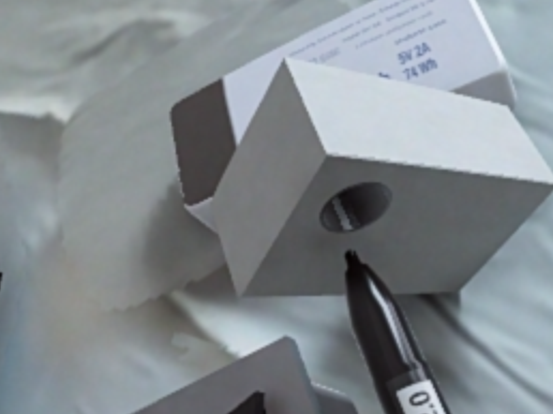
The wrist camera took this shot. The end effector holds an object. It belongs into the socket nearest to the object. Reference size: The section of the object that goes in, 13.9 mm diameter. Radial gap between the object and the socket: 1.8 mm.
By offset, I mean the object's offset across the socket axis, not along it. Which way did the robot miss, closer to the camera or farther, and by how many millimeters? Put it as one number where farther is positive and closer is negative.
+11.7 mm
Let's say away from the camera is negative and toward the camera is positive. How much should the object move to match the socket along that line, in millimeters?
+11.7 mm
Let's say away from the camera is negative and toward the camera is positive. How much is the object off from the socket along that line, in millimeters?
-11.7 mm
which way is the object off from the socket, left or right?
left
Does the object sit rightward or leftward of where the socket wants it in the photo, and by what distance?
Leftward, 6.3 mm
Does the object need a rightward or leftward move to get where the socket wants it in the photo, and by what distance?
Rightward, 6.3 mm
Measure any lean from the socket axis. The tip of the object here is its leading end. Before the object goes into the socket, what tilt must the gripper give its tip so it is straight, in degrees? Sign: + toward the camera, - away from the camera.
-3°
